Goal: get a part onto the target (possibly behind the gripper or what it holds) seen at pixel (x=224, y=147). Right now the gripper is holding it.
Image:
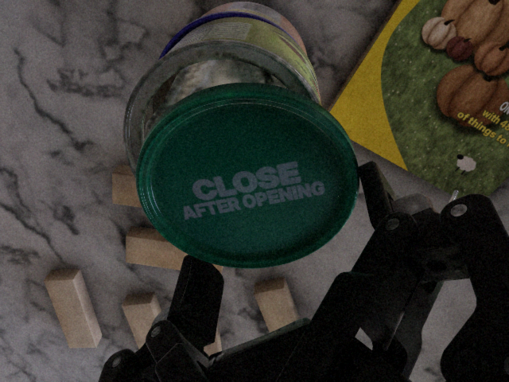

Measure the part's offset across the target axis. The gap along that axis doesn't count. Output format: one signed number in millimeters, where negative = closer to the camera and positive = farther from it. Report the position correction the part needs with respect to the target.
-8.1
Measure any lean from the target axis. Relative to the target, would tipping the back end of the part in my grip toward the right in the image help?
No
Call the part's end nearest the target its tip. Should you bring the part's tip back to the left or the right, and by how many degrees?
The right, 5°
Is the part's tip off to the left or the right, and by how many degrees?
The left, 5°
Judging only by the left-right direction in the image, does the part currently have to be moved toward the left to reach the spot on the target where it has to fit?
Yes
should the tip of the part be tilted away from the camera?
yes
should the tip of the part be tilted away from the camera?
yes
